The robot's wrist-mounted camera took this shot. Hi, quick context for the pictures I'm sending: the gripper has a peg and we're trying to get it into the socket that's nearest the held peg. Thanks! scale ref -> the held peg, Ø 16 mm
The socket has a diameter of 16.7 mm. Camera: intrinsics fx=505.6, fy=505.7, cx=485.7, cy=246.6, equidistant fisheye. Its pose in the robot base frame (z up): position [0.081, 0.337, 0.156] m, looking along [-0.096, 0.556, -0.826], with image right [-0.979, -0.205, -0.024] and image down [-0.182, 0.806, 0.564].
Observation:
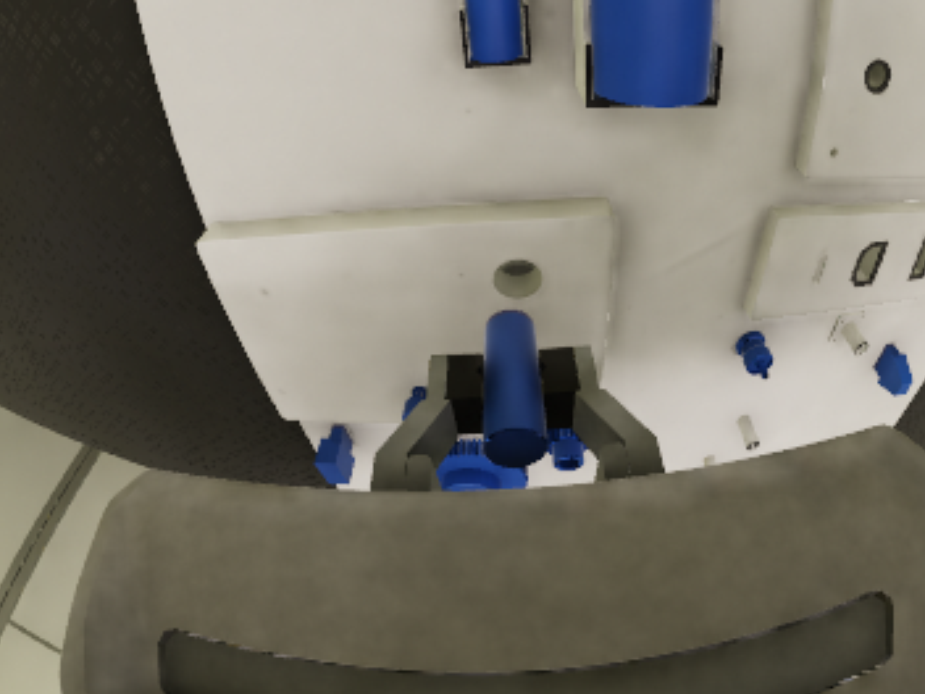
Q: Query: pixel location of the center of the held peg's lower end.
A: (509, 328)
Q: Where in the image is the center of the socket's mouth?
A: (517, 280)
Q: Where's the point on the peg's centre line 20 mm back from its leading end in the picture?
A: (512, 371)
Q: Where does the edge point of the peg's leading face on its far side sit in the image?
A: (510, 348)
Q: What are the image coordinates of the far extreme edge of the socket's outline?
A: (518, 298)
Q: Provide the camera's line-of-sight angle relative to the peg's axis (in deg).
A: 38
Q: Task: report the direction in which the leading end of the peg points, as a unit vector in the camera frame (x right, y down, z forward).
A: [0.01, -0.47, 0.88]
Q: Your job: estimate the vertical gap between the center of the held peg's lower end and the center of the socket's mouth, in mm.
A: 19.3
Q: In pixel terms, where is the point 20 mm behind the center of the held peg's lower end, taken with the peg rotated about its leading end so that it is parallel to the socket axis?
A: (510, 376)
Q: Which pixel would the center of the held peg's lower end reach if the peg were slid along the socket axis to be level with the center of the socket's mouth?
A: (509, 290)
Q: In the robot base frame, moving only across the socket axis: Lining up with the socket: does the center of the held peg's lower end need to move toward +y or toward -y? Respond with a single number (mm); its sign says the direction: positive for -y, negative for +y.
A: 5.1
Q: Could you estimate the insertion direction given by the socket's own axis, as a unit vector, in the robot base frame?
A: [0.00, 0.00, -1.00]
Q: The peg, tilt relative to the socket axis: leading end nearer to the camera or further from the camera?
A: Further
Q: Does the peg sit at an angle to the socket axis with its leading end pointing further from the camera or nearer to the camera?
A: Further
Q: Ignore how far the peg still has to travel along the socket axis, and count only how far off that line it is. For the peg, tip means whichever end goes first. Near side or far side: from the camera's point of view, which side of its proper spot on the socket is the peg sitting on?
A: Far side
